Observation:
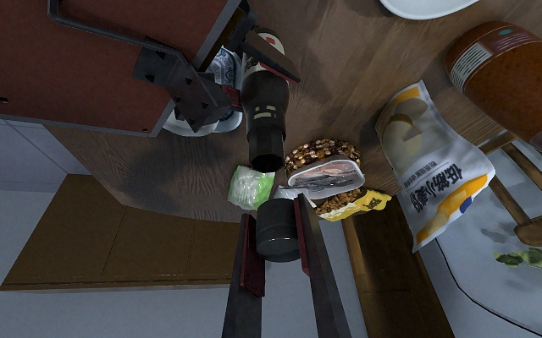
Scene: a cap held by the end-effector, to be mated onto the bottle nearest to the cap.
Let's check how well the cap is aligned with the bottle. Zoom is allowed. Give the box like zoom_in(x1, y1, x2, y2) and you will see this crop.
zoom_in(160, 110, 350, 300)
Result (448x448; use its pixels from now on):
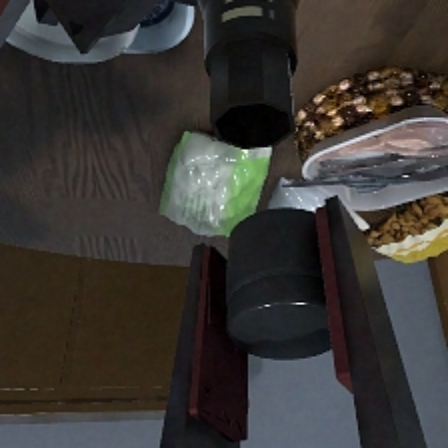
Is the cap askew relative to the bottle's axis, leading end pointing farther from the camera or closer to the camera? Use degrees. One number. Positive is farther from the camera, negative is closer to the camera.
15
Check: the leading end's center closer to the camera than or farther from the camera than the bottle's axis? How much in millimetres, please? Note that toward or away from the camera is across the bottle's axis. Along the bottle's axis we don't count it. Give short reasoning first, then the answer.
Leading end at (283, 243), bottle at (253, 126)
Gap along the axis ≈ 30.6 mm
Pushed straight on, it lands at (277, 151)
Its miss has a component of 25.6 px farther from the camera
Scale that way ≈ 1.78 px/mm
Offset = 25.6 / 1.78 = 14.4 mm
Answer: 14.4 mm farther
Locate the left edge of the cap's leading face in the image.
(228, 245)
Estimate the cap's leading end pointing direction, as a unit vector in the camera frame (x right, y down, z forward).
[-0.02, -0.67, 0.74]
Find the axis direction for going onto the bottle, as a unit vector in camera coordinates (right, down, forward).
[-0.04, -0.84, 0.55]
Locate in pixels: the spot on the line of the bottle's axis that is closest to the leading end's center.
(257, 224)
